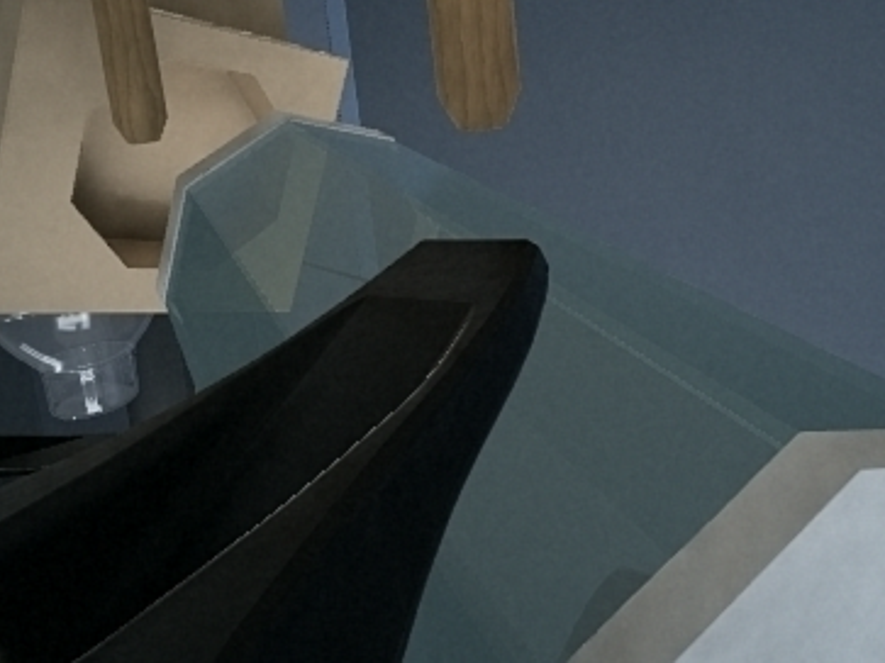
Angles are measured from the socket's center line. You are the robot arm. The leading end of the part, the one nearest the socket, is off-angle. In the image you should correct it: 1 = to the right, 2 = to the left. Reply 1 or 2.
2
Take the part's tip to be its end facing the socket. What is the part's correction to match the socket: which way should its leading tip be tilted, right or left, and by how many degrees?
Left, 10 degrees
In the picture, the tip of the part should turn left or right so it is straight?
left
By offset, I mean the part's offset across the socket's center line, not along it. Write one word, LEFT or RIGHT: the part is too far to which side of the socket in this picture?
RIGHT
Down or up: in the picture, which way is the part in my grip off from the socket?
down
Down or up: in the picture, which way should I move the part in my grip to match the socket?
up
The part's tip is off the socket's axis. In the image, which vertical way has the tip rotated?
Down
